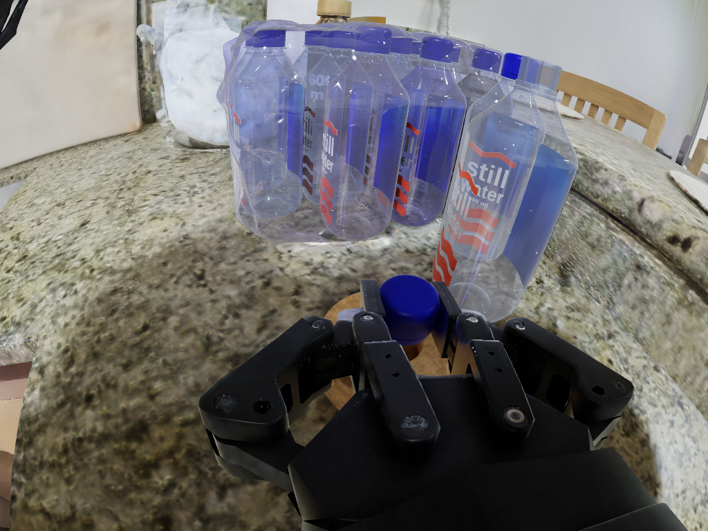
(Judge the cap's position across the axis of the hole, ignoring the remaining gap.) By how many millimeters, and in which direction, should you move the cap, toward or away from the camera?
4.4 mm away from the camera
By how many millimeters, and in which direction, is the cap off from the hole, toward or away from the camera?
4.4 mm toward the camera
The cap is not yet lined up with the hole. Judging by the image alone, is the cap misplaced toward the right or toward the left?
Toward the right
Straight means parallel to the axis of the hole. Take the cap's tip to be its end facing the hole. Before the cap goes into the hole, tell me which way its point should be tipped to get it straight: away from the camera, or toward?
Toward
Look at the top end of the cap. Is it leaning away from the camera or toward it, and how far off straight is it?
Toward the camera, 3 degrees
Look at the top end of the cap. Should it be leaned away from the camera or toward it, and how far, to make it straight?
Away from the camera, 3 degrees
